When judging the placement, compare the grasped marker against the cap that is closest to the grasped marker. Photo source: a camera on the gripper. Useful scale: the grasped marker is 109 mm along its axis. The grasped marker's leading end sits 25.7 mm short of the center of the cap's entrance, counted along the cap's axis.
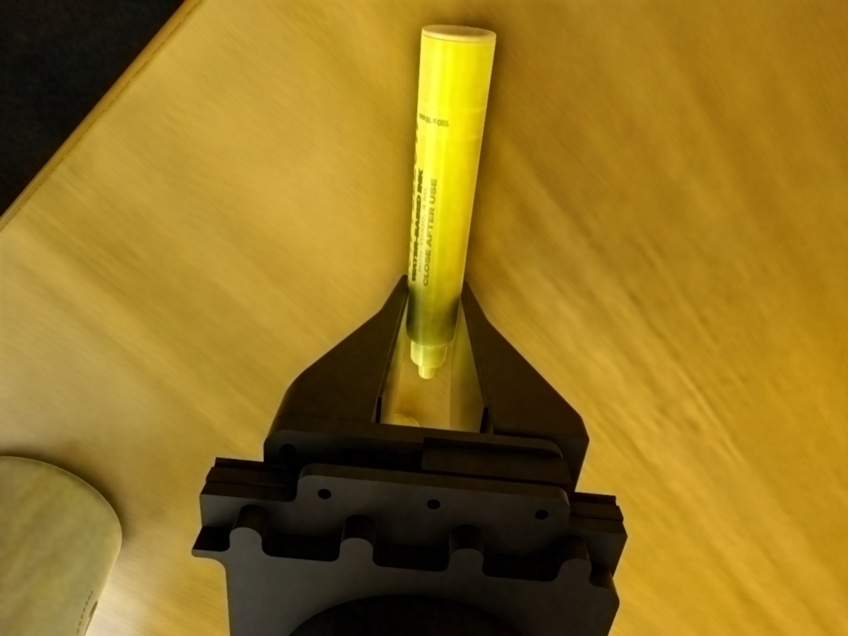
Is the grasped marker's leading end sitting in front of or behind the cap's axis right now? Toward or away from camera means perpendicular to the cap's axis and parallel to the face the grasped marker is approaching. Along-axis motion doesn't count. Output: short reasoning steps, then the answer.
Leading end at (426, 378), cap at (399, 427)
Gap along the axis ≈ 25.7 mm
Pushed straight in, it lands at (419, 433)
Its miss has a component of 3.8 px toward the viewer
Scale that way ≈ 1.88 px/mm
Offset = 3.8 / 1.88 = 2.0 mm
=> In front
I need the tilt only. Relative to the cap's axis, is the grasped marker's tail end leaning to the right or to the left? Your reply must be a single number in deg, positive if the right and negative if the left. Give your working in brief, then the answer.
Leading end at (426, 378)
50 mm back along its center line: (438, 247)
If it were straight, that would be at (440, 247)
The difference has a component of 2.5 px to the left
At about 3.34 px/mm, that's 2.5 / 3.34 = 0.7 mm
Its tail end leans asin(0.7 / 50) = 1° that way, so its leading end points to the right
=> -1
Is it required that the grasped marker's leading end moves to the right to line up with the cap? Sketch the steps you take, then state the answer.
Leading end at (426, 378), cap at (399, 427)
Gap along the axis ≈ 25.7 mm
Pushed straight in, it lands at (419, 433)
Its miss has a component of 21.1 px to the right
Scale that way ≈ 2.7 px/mm
Offset = 21.1 / 2.7 = 7.8 mm
=> No
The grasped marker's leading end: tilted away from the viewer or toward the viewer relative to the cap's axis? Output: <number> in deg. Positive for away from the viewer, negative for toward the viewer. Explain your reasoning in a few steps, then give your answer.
If it were straight, the grasped marker would be seen about 52° from end-on
It's seen about 51° from end-on
Its tail end leans 52 - 51 = 1° toward the viewer, so its leading end points away from the viewer
=> +1
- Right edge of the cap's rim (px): (416, 429)
